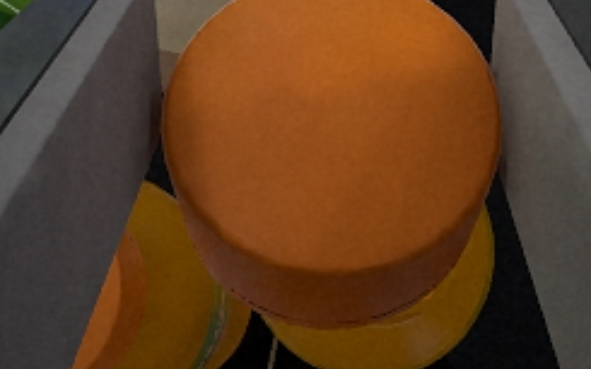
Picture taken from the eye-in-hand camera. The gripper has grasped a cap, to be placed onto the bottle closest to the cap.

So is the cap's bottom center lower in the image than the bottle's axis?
no
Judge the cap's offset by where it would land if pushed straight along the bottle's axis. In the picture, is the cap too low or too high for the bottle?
It's too high in the picture.
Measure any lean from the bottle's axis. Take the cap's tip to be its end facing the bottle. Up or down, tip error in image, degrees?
Down 15.0°
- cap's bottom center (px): (329, 179)
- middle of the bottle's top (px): (383, 229)
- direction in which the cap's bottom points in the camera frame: [-0.03, 0.53, 0.84]
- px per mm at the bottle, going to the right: 6.6
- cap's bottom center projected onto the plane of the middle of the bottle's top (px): (327, 214)
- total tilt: 15.0°
